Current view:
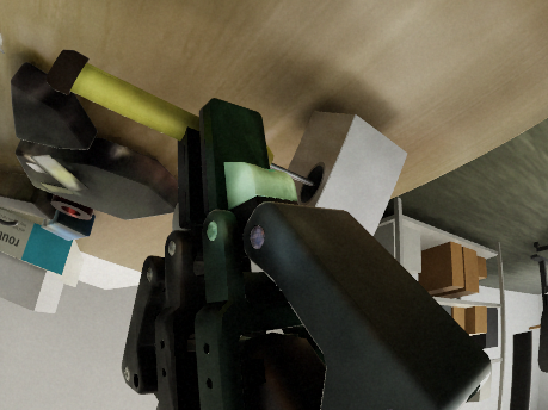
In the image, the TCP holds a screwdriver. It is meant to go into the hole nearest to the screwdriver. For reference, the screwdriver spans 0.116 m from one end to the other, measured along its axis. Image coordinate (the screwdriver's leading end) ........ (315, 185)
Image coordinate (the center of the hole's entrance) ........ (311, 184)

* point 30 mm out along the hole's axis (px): (260, 158)
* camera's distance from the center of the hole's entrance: 16.3 cm
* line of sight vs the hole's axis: 51°

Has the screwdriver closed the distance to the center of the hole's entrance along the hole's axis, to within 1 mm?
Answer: yes
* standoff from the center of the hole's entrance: 0.0001 m
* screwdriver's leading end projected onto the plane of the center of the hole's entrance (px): (315, 185)

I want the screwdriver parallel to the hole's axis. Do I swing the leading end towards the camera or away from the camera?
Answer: towards

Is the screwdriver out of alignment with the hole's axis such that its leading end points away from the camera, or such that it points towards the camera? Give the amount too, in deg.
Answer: 3° away

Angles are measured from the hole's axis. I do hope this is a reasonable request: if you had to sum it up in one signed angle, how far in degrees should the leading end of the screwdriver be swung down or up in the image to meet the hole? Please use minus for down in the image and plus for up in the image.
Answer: -2°

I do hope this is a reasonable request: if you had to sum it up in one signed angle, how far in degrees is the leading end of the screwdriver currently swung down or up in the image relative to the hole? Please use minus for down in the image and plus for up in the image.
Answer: +2°

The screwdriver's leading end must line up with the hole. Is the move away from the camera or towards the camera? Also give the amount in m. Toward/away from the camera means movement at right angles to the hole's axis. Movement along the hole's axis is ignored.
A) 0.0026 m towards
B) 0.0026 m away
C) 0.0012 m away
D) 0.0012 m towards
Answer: B
